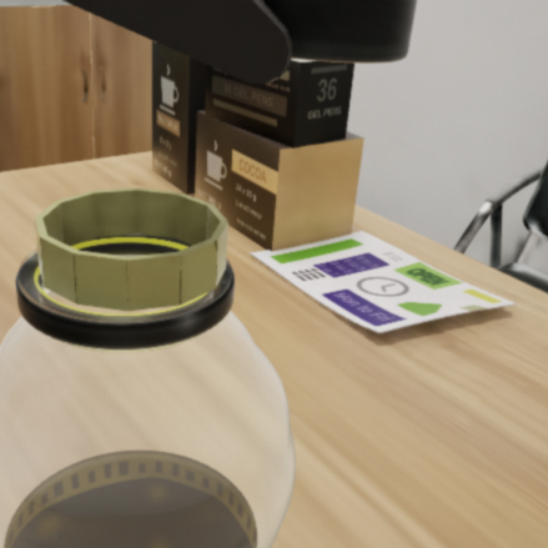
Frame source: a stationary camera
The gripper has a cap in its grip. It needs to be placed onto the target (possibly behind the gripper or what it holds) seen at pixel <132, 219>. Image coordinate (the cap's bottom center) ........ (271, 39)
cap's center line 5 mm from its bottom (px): (276, 4)
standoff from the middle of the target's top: 33.9 mm
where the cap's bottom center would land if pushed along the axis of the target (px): (257, 243)
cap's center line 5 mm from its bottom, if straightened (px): (274, 4)
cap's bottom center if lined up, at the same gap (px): (128, 25)
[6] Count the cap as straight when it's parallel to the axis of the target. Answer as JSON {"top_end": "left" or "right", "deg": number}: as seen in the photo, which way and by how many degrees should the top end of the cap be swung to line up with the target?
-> {"top_end": "left", "deg": 4}
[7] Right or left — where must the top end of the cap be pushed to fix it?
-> It must be pushed to the left.
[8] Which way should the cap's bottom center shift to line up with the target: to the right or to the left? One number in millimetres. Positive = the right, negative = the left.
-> -22.6
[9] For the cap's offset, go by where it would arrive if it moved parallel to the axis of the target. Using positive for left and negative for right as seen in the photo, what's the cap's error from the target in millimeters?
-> -22.6 mm
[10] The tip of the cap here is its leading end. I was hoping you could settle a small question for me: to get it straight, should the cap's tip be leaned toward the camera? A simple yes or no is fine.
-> No
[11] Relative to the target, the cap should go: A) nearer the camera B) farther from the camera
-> B
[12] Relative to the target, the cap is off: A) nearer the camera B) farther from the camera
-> A
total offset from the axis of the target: 24.5 mm
